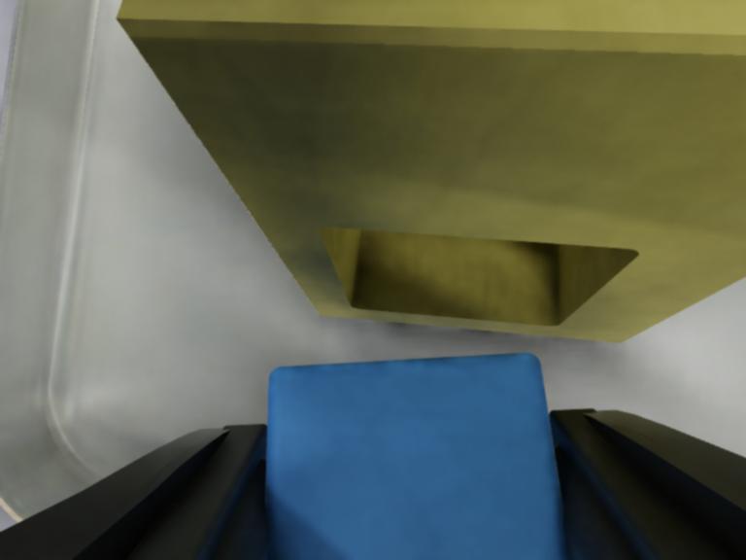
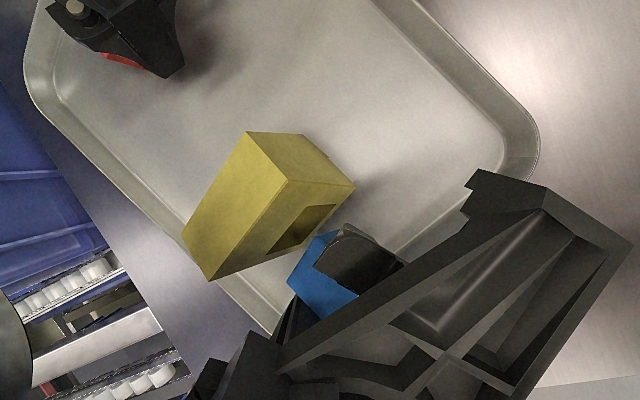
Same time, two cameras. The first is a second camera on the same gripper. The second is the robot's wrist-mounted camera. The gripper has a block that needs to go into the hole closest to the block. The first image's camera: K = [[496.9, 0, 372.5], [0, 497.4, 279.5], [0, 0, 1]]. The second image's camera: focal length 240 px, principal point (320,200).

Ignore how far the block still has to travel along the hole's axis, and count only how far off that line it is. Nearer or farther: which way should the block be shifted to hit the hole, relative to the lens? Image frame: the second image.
Nearer
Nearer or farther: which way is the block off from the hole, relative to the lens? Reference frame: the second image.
Farther
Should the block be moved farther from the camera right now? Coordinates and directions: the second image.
No
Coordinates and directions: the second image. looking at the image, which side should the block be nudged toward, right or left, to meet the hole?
right
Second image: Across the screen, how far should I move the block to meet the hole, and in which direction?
5 mm to the right
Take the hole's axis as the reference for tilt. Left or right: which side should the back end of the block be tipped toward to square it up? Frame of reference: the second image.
Left
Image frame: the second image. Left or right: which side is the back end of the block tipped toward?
Right
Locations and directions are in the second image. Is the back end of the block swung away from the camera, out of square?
No
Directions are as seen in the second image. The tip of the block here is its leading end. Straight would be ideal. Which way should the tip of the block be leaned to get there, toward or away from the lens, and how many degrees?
Toward the lens, 4.6°
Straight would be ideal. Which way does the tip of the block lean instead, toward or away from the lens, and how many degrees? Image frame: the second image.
Away from the lens, 4.6°
